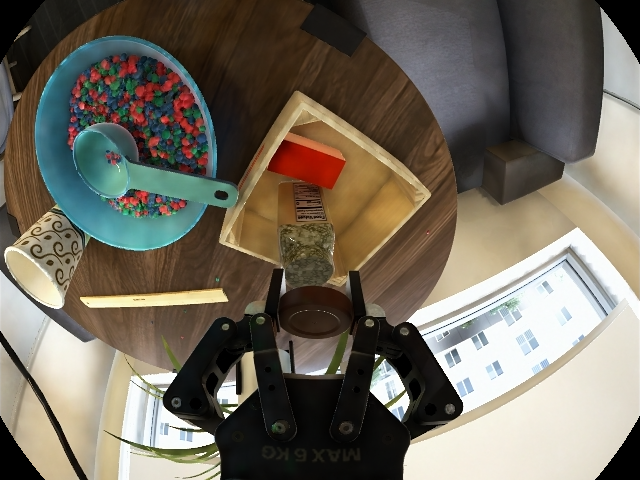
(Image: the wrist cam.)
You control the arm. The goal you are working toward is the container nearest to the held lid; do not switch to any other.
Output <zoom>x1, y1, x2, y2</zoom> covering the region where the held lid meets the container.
<zoom>240, 230, 370, 360</zoom>
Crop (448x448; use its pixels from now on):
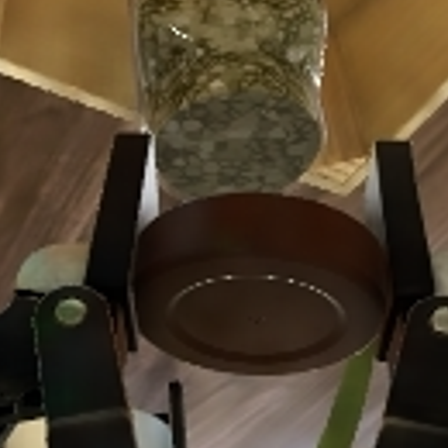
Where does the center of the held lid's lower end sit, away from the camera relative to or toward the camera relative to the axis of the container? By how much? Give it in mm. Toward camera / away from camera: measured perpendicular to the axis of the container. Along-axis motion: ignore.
toward, 1.8 mm
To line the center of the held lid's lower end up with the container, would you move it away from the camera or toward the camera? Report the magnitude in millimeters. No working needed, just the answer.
away, 1.8 mm
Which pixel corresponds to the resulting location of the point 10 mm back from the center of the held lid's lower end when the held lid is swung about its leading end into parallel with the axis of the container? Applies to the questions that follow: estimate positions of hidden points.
(266, 314)
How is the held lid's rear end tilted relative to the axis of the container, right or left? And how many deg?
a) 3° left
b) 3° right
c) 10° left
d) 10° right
c
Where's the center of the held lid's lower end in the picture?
(259, 266)
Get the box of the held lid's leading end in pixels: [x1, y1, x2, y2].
[133, 189, 385, 327]
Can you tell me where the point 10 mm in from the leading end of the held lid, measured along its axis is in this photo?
(256, 314)
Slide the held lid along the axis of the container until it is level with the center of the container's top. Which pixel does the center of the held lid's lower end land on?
(241, 148)
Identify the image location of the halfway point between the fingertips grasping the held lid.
(260, 163)
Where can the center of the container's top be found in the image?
(237, 154)
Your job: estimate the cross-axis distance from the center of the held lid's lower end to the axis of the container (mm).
2.0 mm
